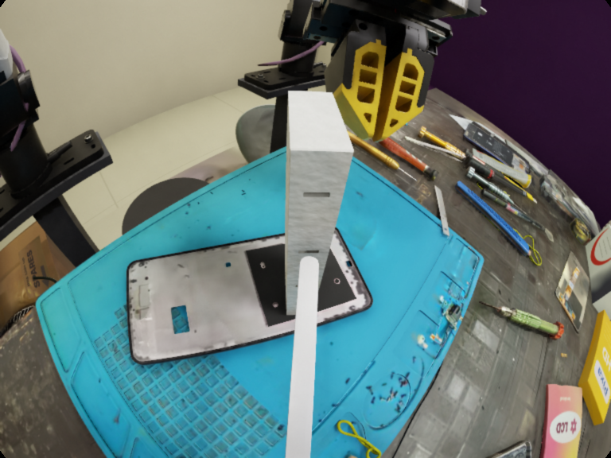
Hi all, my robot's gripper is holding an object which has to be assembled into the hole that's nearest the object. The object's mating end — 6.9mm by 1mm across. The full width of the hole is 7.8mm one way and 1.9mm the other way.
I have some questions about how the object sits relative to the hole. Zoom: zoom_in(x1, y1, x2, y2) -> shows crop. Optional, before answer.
zoom_in(250, 200, 380, 330)
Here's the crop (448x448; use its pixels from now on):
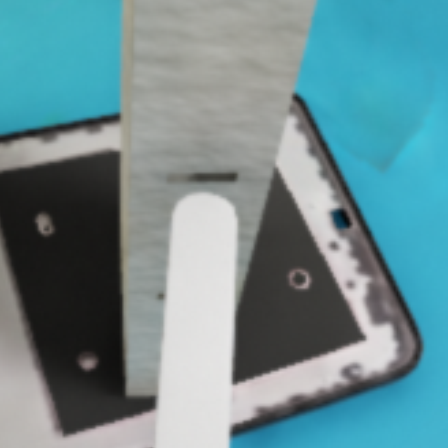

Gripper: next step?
Tilt the object's tail end 7° right, pivoting on its leading end. Move the object 3.8 mm to the far side. Then push it straight in.

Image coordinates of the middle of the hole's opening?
(202, 177)

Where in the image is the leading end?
(205, 194)

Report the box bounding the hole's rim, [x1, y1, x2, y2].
[166, 172, 237, 183]

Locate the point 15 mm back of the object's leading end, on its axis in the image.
(198, 329)

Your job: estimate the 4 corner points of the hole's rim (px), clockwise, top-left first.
(167, 173), (237, 172), (236, 181), (166, 183)

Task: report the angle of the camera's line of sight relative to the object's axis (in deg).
60°

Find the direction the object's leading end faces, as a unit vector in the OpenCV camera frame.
[0.05, -0.81, 0.58]

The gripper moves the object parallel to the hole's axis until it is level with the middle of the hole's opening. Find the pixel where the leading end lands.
(202, 159)

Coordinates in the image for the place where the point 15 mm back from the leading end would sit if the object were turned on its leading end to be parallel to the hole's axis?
(216, 327)
